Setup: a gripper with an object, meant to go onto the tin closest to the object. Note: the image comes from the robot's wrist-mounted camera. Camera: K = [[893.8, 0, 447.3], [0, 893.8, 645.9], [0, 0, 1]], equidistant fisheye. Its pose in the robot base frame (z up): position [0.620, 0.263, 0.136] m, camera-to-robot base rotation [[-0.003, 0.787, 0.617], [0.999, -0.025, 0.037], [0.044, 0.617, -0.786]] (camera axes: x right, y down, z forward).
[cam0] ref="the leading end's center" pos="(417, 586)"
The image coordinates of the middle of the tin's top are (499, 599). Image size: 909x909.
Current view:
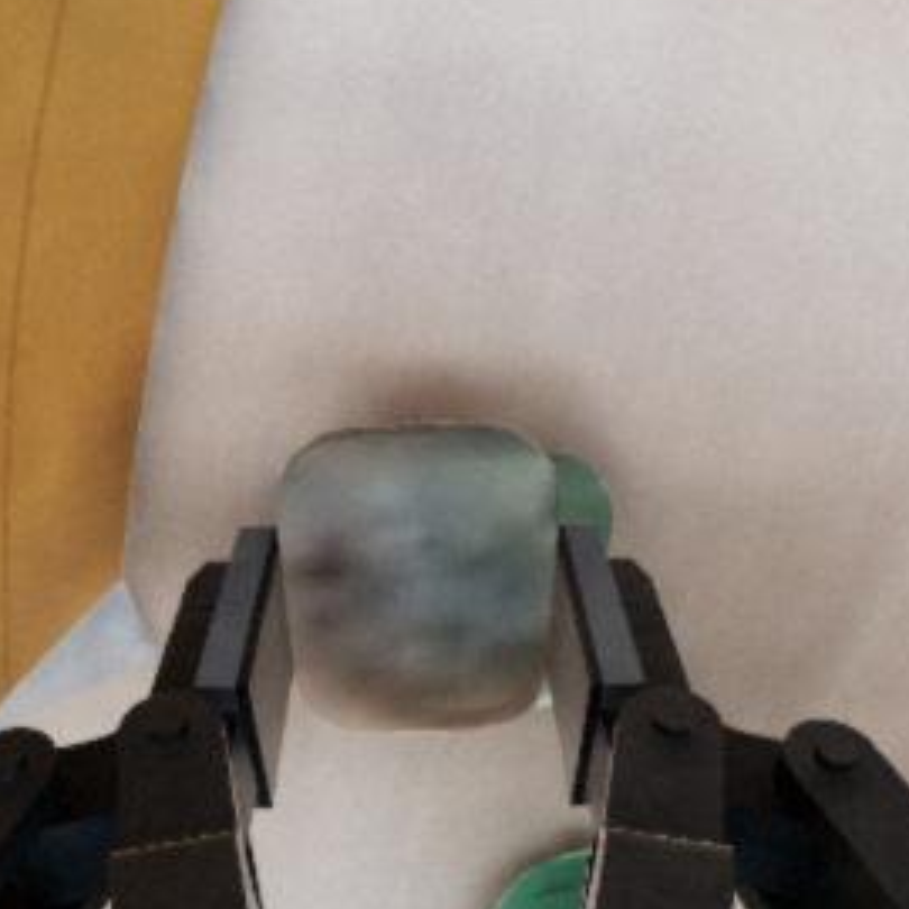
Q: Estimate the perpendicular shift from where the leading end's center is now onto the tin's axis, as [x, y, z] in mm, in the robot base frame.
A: [17.2, 14.5, 0.0]
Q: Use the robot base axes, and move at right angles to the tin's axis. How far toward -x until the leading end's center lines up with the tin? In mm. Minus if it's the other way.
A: -17.2
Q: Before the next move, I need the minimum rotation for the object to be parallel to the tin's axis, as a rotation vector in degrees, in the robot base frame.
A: [-1, 0, 0]
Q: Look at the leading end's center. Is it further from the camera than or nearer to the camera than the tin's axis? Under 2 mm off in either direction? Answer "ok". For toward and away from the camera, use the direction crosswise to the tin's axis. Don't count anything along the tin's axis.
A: nearer
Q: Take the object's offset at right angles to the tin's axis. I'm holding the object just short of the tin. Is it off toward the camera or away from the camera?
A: It's off toward the camera.
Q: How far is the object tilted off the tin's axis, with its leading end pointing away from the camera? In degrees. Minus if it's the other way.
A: 0
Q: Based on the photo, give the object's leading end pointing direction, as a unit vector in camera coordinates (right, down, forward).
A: [-0.03, -0.61, 0.79]
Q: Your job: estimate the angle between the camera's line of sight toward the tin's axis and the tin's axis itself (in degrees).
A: 36 degrees
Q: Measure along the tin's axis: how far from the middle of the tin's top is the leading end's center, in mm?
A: 20.6 mm
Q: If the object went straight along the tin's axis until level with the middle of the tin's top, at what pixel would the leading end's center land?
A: (415, 516)
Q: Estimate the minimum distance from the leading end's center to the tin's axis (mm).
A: 22.5 mm
